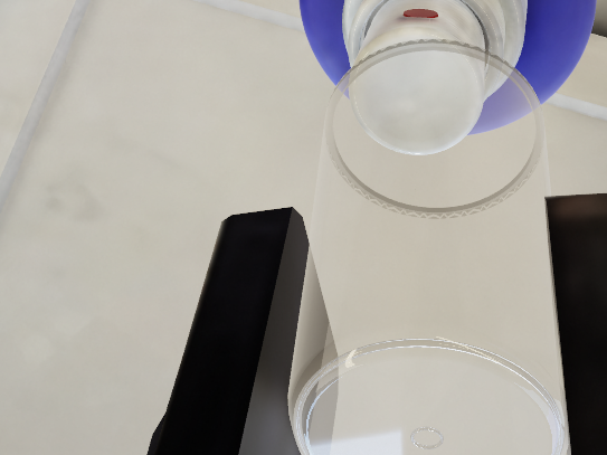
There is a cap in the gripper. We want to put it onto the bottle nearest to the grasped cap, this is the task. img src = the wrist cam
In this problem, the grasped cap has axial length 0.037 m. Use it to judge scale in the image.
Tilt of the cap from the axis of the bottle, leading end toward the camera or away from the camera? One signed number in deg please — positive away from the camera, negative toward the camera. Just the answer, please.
-16
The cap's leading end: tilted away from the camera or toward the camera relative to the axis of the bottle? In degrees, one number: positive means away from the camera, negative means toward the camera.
-16
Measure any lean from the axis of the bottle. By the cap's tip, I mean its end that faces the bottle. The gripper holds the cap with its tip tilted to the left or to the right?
The tip is tilted to the left.
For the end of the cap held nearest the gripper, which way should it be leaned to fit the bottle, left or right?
left
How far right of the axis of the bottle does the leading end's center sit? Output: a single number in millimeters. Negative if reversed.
3.1
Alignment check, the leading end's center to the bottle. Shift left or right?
Left
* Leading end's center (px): (433, 131)
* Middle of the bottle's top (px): (414, 94)
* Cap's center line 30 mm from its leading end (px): (428, 362)
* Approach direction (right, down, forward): [0.17, -0.24, 0.95]
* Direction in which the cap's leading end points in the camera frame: [0.10, -0.52, 0.85]
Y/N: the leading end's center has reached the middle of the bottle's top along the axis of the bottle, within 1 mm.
No
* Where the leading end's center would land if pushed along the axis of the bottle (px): (441, 96)
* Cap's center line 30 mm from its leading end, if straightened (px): (401, 266)
